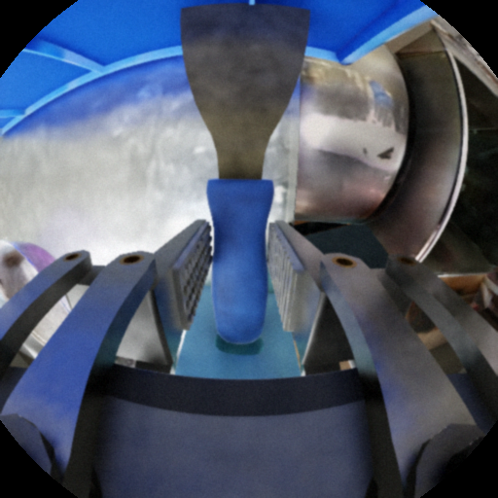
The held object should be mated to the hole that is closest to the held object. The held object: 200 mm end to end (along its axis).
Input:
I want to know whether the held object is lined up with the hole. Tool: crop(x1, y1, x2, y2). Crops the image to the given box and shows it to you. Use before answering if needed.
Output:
crop(160, 170, 370, 380)
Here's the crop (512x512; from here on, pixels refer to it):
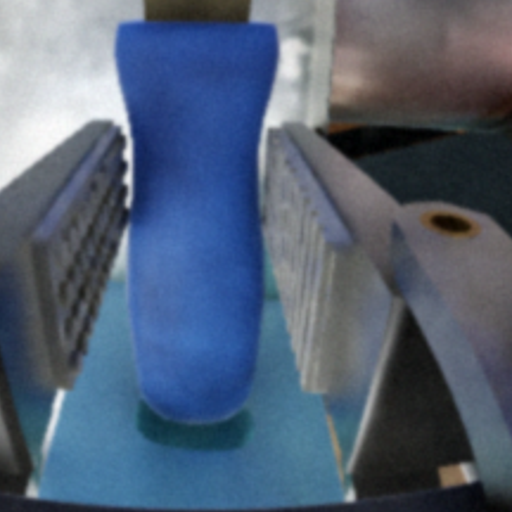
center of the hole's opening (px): (195, 421)
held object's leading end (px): (196, 413)
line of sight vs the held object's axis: 39 degrees
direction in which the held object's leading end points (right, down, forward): [-0.02, 0.90, 0.44]
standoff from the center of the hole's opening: 1.6 mm
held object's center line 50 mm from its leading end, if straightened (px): (225, 273)
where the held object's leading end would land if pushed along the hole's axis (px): (195, 416)
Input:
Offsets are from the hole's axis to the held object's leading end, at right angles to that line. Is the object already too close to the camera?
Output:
No
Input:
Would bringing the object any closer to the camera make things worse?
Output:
No
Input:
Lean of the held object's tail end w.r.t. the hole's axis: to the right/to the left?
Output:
left
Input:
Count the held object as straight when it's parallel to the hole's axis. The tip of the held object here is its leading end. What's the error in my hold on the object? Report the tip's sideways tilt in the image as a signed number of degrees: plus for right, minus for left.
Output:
8°
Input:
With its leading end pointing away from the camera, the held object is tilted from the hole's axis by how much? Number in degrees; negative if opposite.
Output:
2
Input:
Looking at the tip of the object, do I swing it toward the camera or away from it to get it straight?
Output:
Toward
